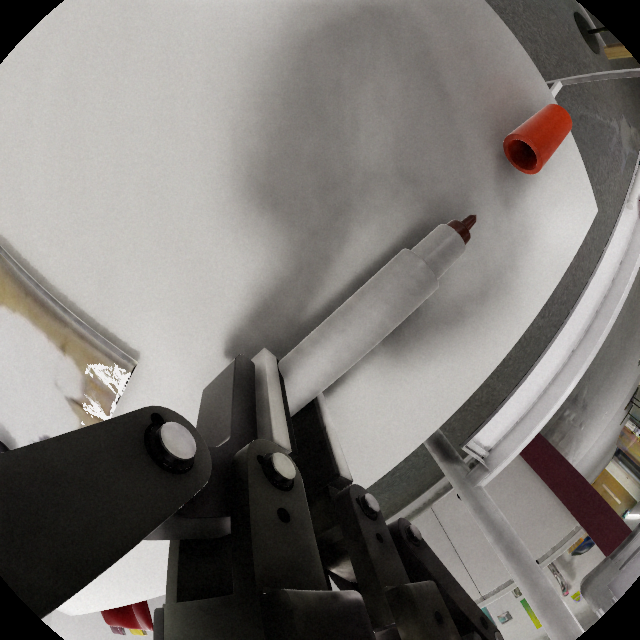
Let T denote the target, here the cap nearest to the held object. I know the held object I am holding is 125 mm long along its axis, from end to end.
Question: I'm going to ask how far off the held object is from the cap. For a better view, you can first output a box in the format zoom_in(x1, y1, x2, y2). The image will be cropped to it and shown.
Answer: zoom_in(400, 120, 580, 300)
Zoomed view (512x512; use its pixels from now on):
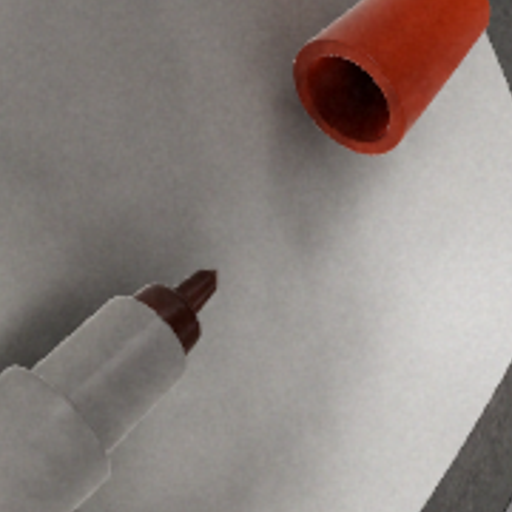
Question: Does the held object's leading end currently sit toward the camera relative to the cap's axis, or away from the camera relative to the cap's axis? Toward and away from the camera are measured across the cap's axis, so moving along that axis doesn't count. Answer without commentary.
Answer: Away
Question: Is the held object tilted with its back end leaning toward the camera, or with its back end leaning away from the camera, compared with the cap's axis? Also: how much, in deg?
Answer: 0°
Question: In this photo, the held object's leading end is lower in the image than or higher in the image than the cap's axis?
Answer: Lower
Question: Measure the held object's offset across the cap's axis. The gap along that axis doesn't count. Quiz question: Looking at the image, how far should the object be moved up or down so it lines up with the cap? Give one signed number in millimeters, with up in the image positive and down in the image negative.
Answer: +3 mm
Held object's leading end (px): (217, 269)
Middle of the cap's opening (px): (346, 100)
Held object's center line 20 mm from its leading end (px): (100, 382)
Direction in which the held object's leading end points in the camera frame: [0.73, -0.67, -0.12]
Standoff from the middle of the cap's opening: 31 mm
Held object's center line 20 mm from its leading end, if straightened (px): (101, 383)
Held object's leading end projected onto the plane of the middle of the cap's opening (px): (353, 130)
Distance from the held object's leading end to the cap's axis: 4 mm
